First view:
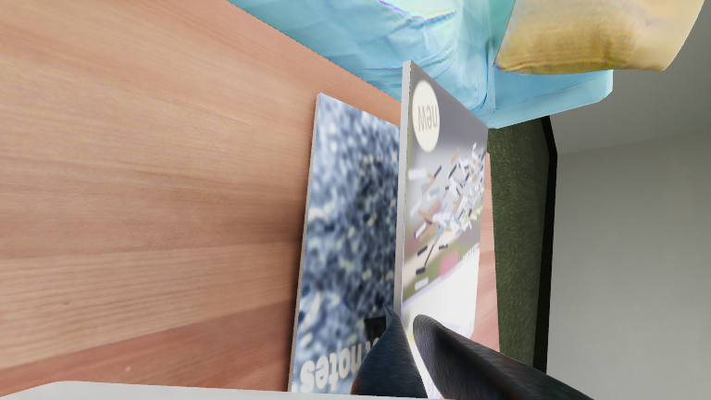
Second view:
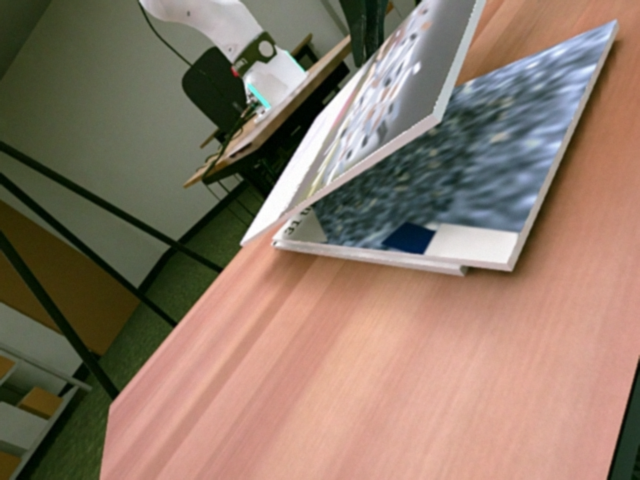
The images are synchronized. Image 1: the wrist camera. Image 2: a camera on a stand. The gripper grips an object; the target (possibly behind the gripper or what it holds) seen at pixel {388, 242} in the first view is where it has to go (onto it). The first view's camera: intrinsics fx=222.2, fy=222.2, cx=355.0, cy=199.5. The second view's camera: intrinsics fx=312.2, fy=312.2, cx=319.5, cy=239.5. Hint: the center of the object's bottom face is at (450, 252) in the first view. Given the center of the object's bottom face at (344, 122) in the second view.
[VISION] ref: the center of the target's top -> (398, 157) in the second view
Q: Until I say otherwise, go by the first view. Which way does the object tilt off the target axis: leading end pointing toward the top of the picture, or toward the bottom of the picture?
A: Up

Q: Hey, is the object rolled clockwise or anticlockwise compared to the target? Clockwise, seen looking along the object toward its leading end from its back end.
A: Anticlockwise
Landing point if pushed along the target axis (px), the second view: (383, 172)
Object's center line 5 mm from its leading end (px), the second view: (339, 118)
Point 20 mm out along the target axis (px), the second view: (386, 140)

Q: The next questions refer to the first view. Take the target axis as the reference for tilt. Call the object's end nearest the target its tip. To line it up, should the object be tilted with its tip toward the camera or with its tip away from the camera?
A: Tilt it 9° with its tip away from the camera.

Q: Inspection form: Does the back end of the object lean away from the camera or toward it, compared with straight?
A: The back end leans 9° away from the camera.
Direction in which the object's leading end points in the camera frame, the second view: [0.78, 0.53, 0.32]
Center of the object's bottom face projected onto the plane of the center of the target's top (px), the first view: (399, 246)
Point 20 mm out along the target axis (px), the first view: (404, 244)
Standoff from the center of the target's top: 57.3 mm

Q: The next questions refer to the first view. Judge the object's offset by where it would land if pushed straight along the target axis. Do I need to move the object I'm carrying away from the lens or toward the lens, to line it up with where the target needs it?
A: I need to move it toward the lens.

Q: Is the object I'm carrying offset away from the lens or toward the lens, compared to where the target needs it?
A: It's offset away from the lens.

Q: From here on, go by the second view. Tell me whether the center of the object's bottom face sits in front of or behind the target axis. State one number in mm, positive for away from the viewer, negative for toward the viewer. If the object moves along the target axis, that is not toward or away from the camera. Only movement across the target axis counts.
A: -7.9

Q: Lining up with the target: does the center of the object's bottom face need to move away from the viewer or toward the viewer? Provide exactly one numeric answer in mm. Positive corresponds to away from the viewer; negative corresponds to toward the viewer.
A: 7.9

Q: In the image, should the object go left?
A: No
